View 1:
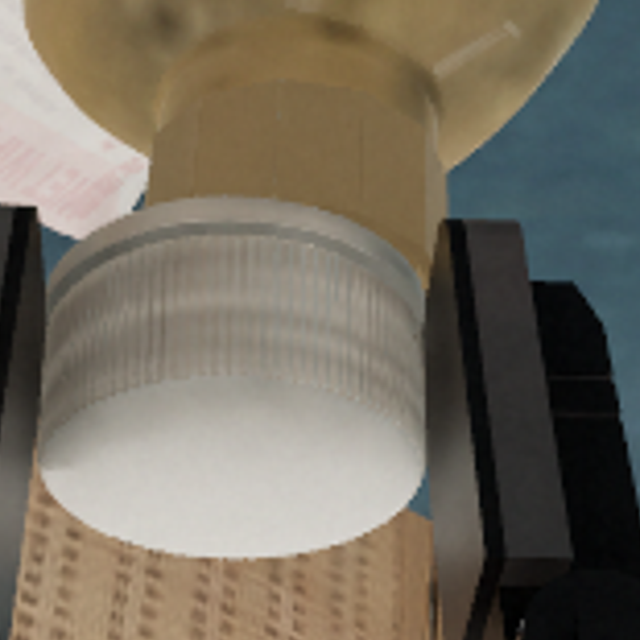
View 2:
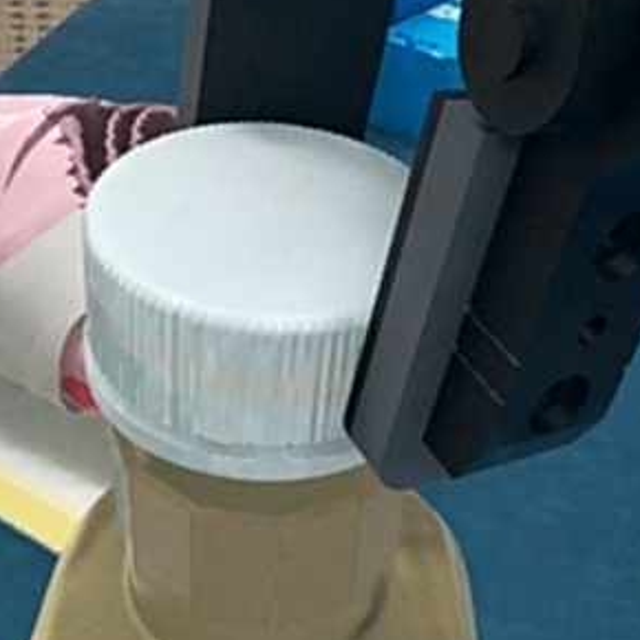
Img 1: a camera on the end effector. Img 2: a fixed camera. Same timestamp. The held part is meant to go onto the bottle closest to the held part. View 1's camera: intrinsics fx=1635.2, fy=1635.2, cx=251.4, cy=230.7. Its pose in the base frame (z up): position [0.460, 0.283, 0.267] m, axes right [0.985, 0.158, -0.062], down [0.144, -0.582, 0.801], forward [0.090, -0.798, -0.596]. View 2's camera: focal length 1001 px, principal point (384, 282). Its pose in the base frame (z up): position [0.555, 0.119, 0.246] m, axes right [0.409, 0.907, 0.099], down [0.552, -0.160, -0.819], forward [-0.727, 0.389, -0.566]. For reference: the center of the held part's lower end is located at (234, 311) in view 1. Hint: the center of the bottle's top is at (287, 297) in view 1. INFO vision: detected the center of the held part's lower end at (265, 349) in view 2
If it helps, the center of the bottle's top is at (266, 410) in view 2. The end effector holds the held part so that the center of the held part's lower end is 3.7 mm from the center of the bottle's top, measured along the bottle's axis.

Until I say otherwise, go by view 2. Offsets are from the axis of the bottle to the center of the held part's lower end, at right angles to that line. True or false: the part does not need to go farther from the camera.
True

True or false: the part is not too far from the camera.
False

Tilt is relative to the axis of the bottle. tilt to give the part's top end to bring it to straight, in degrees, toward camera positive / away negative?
-3°

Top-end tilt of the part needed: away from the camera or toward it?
The top end needs tilting 3° away from the camera.

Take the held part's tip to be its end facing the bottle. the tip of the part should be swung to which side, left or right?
right

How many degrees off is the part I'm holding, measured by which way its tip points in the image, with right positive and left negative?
-2°
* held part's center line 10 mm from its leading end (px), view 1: (232, 398)
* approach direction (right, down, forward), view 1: [0.06, -0.80, 0.60]
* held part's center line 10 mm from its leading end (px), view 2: (270, 276)
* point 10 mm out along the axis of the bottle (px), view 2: (270, 336)
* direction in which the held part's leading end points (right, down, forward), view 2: [-0.13, 0.79, 0.60]
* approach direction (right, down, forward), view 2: [-0.10, 0.82, 0.57]
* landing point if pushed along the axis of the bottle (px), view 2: (263, 375)
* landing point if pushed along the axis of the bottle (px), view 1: (237, 281)
